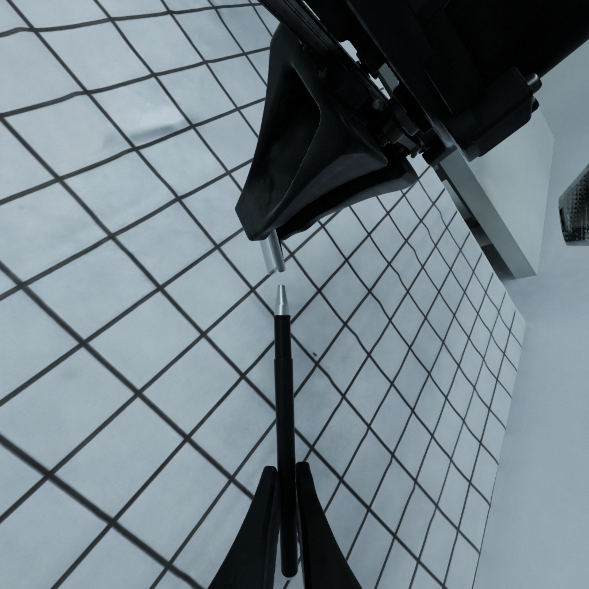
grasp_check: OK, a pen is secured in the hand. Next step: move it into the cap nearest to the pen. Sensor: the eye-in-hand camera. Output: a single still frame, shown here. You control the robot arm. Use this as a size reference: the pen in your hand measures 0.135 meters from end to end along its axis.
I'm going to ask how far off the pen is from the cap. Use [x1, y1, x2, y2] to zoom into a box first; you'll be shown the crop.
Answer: [240, 230, 340, 330]
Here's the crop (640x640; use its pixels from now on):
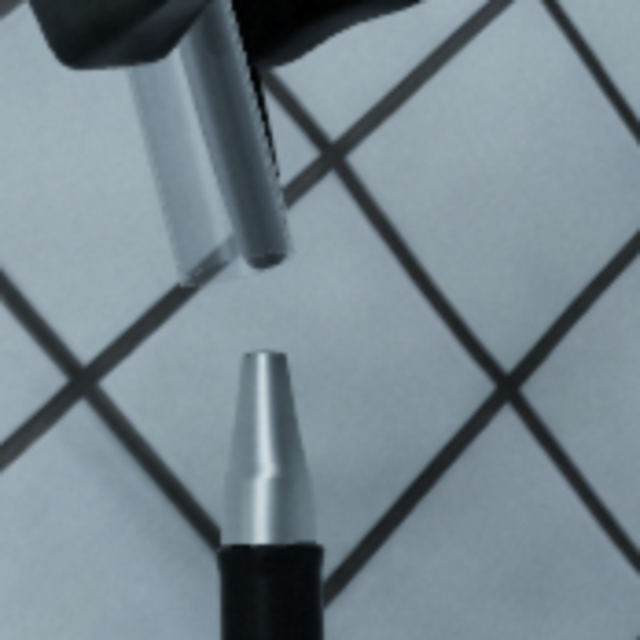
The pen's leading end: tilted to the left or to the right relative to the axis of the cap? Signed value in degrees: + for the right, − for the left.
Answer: 13
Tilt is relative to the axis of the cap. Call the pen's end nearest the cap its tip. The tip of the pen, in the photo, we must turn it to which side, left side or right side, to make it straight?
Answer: left
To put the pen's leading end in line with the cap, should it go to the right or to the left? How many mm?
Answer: 0.3 mm left
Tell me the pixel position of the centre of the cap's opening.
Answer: (238, 269)
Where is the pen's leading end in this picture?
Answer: (263, 352)
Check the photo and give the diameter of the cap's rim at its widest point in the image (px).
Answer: 111
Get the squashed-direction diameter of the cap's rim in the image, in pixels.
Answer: 18
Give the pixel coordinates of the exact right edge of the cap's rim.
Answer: (292, 255)
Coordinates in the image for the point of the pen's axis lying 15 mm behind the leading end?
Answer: (269, 542)
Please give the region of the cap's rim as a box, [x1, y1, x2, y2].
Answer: [184, 252, 292, 285]
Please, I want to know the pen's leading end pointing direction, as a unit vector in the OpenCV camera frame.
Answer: [-0.03, -1.00, 0.09]
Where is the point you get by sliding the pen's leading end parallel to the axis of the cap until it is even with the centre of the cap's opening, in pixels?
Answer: (240, 263)
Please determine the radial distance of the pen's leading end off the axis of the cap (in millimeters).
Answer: 2.4
